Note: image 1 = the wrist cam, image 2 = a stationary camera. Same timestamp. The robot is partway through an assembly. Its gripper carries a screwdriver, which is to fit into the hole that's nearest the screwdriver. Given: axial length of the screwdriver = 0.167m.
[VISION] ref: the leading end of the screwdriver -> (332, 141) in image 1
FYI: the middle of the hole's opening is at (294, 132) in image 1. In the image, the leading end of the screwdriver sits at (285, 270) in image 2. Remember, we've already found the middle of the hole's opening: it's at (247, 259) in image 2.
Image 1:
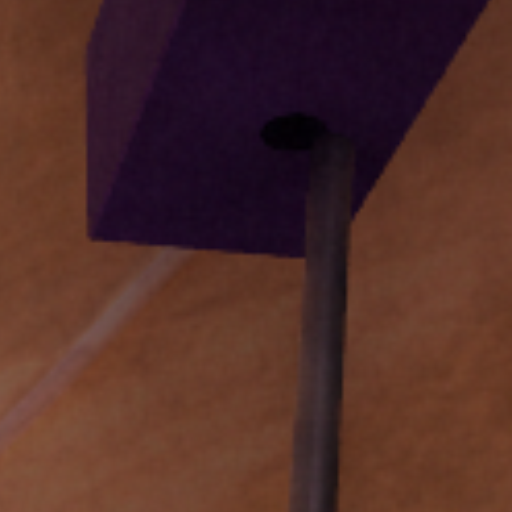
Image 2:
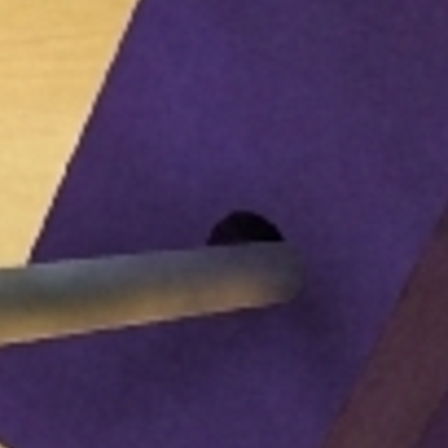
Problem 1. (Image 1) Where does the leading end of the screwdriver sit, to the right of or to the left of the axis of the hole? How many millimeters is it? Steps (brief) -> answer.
Leading end at (332, 141), hole at (294, 132)
Gap along the axis ≈ 1.6 mm
Pushed straight in, it lands at (331, 129)
Its miss has a component of 37.3 px to the right
Scale that way ≈ 9.15 px/mm
Offset = 37.3 / 9.15 = 4.1 mm
=> Right, 4.1 mm
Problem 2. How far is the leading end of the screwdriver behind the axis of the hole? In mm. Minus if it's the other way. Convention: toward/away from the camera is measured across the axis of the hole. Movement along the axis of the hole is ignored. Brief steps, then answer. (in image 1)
Image 1: leading end at (332, 141), hole at (294, 132)
Image 2: leading end at (285, 270), hole at (247, 259)
Let g be the gap along the axis, d the offset away from image 1's camera, and s the offset to the right in image 1
s ≈ 4.1 mm
In image 1 it looks 1.2 mm out along the axis: 0.83 g + 0.55 d - 0.01 s = 1.2
In image 2 it looks 1.5 mm across the axis (down is positive): 0.92 d + 0.39 s = 1.5
Solving: g = 1.6 mm, d = -0.1 mm
=> -0.1
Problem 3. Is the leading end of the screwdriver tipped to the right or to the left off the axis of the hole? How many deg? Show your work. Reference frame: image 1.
Leading end at (332, 141)
30 mm back along its center line: (321, 391)
If it were straight, that would be at (357, 392)
The difference has a component of 36.6 px to the left
At about 10.0 px/mm, that's 36.6 / 10.0 = 3.7 mm
Its back end leans asin(3.7 / 30) = 7° that way, so its leading end points to the right
=> Right, 7°
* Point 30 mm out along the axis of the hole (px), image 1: (316, 382)
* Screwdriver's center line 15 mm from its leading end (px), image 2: (169, 285)
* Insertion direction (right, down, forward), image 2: [0.34, -0.24, 0.91]
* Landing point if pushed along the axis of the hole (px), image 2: (294, 268)
